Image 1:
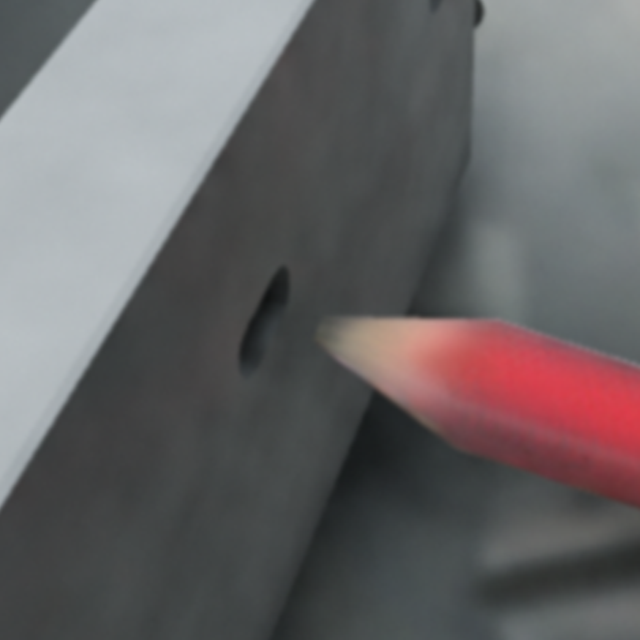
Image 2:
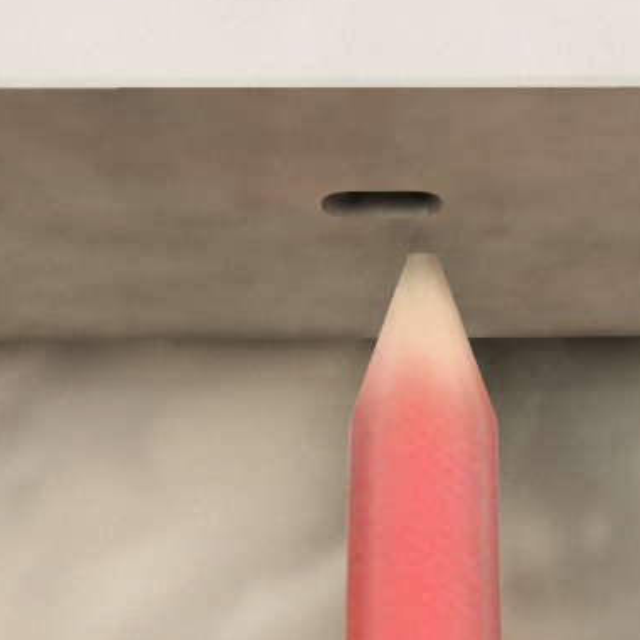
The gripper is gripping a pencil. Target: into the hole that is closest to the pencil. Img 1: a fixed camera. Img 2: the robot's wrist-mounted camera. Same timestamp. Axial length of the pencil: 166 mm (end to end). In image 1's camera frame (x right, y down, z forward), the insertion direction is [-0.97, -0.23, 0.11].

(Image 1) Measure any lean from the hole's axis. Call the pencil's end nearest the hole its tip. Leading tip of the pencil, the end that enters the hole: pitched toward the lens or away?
Toward the lens

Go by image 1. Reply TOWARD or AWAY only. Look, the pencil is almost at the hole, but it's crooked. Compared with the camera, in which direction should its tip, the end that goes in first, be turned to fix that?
AWAY

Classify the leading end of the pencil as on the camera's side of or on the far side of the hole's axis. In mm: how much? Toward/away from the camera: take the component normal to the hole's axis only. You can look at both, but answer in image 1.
6 mm to the far side

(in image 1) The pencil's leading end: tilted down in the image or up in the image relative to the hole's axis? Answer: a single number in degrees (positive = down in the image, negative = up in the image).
-4

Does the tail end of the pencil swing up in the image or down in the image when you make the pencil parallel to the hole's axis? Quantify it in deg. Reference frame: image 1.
4 degrees up
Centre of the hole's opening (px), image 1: [265, 322]
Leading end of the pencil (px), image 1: [319, 330]
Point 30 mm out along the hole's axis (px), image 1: [608, 407]
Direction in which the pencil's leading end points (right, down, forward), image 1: [-0.95, -0.31, 0.02]
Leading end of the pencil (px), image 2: [422, 255]
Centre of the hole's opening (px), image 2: [382, 205]
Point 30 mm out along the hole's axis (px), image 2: [382, 562]
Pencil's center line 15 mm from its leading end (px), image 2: [423, 423]
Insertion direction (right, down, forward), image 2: [-0.02, -0.90, 0.44]
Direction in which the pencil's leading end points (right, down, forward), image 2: [0.00, -0.94, 0.33]
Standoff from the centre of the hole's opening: 3 mm
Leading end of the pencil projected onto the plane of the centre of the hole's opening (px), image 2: [422, 224]
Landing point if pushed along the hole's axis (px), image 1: [287, 322]

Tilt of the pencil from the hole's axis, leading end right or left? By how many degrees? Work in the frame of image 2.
1 degree right
